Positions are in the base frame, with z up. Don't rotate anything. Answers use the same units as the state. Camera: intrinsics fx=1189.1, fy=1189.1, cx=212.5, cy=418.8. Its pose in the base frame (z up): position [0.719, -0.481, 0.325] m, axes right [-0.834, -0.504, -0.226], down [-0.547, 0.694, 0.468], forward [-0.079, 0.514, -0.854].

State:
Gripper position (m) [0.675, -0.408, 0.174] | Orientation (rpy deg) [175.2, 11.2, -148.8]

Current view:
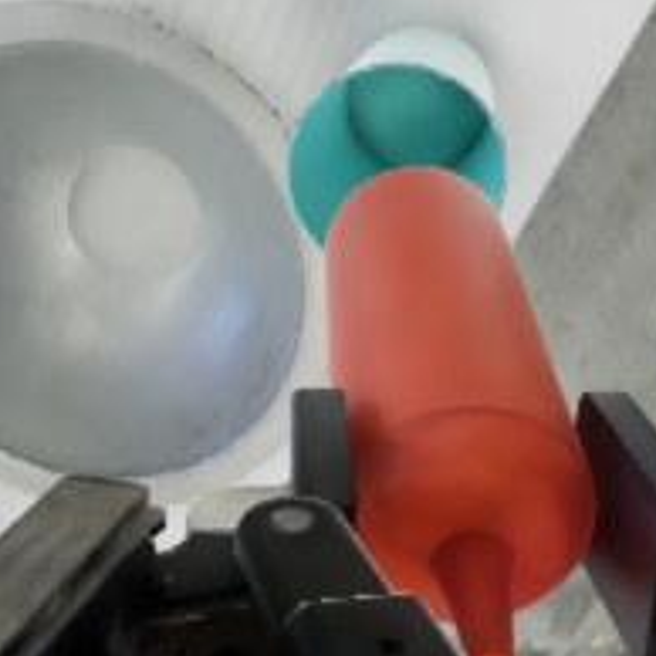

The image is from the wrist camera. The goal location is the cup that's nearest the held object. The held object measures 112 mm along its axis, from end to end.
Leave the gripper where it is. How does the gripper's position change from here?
[0.000, 0.000, 0.000]
